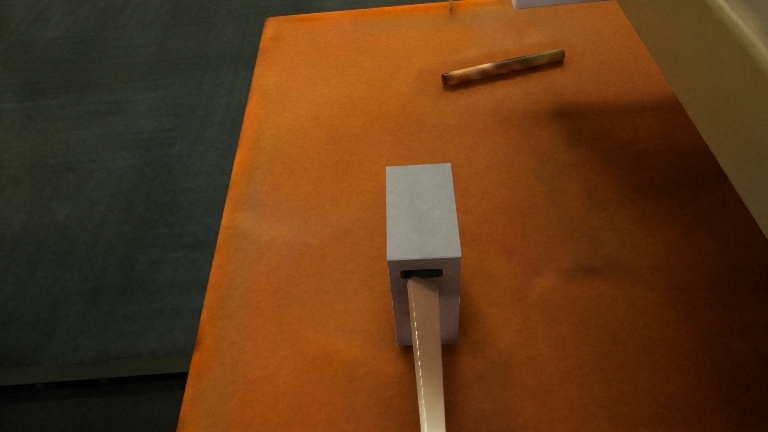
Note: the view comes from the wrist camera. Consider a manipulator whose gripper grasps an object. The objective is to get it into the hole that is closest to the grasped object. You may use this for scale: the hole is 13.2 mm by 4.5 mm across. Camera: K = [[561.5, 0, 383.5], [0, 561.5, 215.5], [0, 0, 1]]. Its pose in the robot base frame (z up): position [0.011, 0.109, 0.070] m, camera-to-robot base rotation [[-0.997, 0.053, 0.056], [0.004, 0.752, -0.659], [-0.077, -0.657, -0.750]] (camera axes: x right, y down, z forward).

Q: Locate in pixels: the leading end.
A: (422, 281)
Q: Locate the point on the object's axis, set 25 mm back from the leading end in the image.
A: (426, 333)
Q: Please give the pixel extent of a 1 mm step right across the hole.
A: 2.7
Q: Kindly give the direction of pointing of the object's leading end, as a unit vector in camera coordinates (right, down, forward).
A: [0.00, -0.60, 0.80]
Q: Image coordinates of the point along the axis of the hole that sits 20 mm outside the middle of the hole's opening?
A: (424, 320)
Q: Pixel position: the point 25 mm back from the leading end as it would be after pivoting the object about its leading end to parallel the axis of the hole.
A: (426, 342)
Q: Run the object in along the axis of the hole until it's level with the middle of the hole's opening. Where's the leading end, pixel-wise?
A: (422, 274)
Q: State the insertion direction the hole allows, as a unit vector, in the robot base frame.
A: [0.00, -1.00, 0.00]
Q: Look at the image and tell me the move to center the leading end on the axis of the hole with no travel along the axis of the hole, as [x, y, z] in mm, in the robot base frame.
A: [0.2, 0.0, 0.3]
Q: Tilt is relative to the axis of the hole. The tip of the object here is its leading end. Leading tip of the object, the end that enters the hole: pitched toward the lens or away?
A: Away
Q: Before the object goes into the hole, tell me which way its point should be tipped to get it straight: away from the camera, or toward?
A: Toward
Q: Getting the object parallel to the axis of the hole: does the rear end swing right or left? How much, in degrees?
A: 1° left
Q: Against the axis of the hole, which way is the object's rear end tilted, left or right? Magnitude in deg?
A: 1° right
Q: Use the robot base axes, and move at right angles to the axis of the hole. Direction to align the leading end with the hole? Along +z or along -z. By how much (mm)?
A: 0.3 mm +z
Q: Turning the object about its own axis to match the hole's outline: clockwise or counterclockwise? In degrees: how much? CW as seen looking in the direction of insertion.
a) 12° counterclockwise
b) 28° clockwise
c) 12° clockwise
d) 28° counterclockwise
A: d
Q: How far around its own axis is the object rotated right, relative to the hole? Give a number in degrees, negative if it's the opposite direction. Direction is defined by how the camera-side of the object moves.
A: 28
